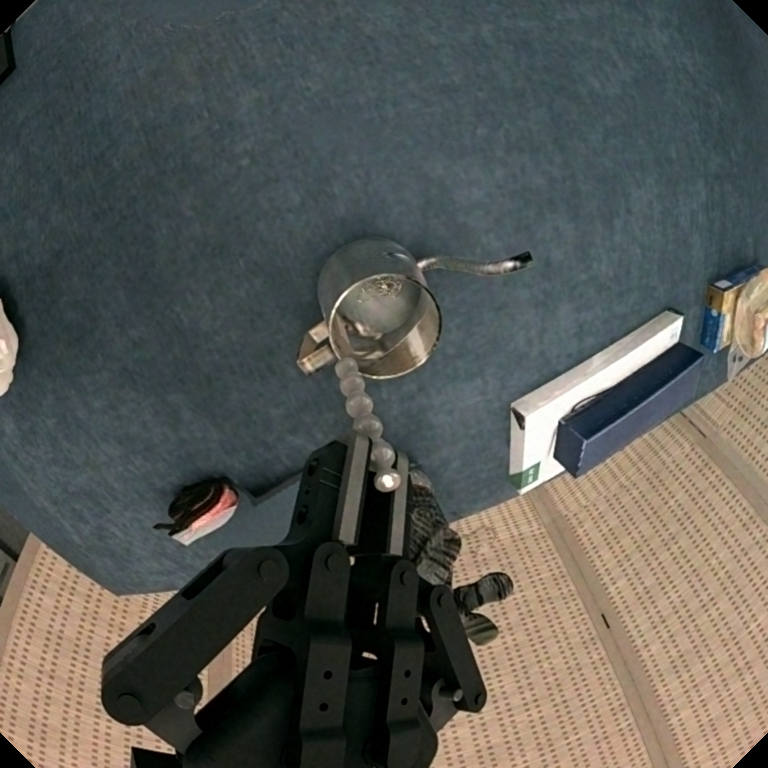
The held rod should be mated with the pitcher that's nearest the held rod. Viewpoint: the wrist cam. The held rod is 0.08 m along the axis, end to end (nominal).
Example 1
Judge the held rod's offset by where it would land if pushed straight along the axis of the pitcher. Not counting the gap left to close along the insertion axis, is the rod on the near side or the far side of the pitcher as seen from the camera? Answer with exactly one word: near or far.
far
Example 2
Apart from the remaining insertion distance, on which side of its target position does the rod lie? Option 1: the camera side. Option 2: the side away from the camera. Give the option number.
2
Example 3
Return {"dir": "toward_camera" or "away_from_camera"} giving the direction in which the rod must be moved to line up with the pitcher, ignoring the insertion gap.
{"dir": "toward_camera"}
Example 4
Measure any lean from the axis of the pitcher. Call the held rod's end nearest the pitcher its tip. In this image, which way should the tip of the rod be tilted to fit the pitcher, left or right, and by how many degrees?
Right, 6 degrees
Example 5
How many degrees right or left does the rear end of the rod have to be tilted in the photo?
6° left.
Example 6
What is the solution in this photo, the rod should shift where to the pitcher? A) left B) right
B
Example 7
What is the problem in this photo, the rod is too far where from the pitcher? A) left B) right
A
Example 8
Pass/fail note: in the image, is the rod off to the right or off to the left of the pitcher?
Off to the left
